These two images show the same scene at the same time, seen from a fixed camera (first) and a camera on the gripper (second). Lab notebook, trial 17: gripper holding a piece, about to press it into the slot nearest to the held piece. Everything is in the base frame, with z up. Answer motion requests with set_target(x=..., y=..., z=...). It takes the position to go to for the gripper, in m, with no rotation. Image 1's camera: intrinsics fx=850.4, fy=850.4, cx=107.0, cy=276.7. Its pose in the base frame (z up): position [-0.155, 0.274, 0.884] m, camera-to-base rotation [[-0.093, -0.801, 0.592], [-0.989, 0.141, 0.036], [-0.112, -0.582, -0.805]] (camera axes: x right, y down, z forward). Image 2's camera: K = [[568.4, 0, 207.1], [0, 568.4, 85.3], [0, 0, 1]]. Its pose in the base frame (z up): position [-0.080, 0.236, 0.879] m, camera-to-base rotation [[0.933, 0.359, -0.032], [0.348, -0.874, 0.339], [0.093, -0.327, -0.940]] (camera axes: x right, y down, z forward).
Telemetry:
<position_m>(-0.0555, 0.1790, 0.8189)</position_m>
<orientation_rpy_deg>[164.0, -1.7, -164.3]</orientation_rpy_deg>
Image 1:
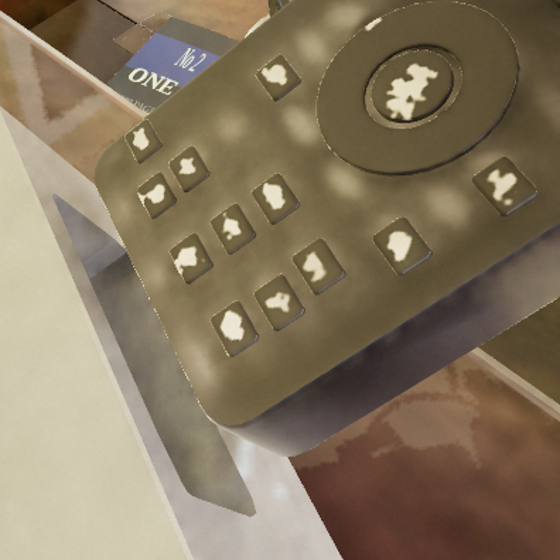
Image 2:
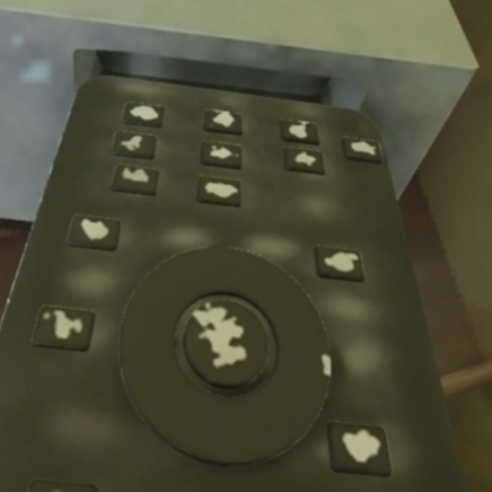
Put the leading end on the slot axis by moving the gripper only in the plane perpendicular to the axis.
set_target(x=-0.0567, y=0.1775, z=0.8166)

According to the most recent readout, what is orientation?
[164.0, -1.7, -164.3]
